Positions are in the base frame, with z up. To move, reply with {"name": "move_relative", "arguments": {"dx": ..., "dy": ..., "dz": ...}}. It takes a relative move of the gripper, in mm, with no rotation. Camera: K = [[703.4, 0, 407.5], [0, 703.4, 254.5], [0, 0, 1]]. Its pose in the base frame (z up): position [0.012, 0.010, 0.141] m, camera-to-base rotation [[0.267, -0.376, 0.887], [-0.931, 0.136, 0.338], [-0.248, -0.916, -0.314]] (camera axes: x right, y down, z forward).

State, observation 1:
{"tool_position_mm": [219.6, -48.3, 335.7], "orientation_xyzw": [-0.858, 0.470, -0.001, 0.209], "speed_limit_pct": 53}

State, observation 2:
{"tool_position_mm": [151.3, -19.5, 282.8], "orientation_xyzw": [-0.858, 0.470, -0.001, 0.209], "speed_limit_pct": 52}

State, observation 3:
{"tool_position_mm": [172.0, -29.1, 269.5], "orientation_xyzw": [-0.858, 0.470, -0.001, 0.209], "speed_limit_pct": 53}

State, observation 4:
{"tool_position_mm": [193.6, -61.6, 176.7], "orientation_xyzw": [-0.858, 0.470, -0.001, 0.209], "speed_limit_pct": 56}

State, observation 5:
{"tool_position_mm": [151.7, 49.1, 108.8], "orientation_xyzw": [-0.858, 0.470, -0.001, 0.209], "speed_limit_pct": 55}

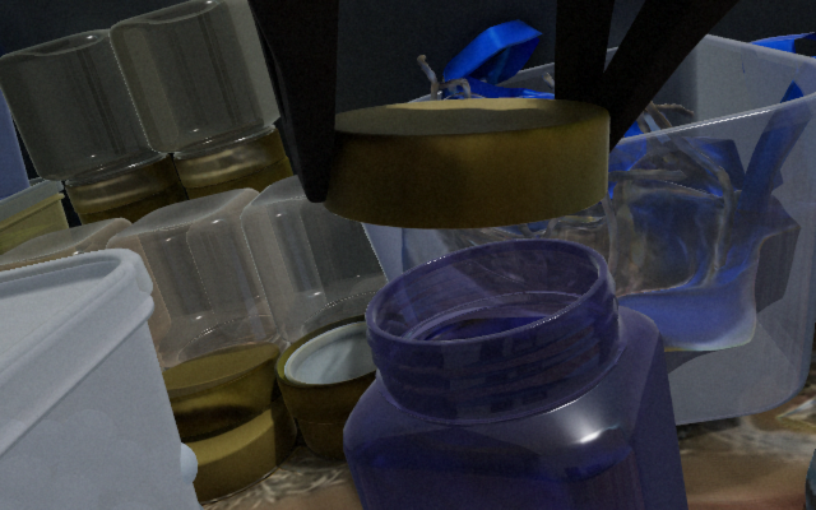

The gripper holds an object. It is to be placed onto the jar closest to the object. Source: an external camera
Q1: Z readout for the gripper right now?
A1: 108.8
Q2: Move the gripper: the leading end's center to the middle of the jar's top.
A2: {"name": "move_relative", "arguments": {"dx": -0.5, "dy": 0.2, "dz": -20.8}}
